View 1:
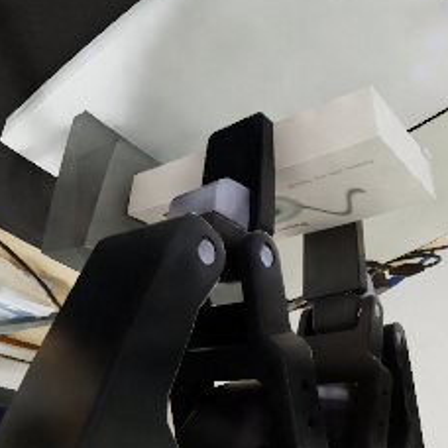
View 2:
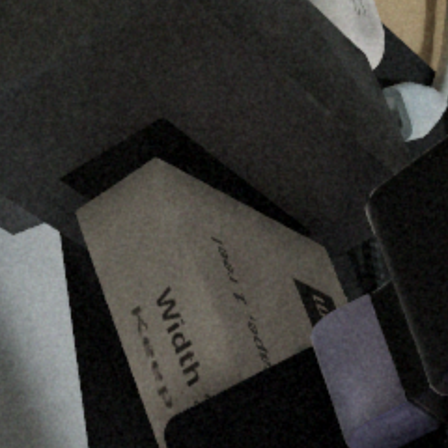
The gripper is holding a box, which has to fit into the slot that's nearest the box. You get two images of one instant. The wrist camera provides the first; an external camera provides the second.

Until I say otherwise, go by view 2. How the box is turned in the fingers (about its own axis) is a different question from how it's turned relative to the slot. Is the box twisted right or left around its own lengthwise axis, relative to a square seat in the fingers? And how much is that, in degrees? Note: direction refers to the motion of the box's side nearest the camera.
6° left
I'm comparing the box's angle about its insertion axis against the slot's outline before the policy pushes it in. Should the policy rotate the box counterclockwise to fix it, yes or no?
No.
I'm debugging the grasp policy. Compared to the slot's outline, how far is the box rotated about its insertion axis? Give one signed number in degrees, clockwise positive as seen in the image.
-6°
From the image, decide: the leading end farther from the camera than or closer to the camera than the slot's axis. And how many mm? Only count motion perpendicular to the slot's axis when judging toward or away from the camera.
2.8 mm farther
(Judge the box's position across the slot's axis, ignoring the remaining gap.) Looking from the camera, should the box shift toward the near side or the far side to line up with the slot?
Near side
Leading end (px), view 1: [178, 217]
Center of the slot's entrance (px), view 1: [178, 221]
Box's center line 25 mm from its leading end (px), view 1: [226, 204]
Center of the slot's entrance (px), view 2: [192, 207]
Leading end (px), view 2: [204, 228]
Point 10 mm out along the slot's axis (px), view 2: [212, 260]
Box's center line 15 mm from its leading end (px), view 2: [235, 308]
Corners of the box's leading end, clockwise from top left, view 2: [73, 210], [155, 155], [324, 244], [248, 294]
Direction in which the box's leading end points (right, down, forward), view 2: [-0.33, -0.78, 0.53]
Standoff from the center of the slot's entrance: 2.7 mm
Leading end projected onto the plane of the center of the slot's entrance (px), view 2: [199, 214]
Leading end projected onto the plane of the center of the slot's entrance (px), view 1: [173, 218]
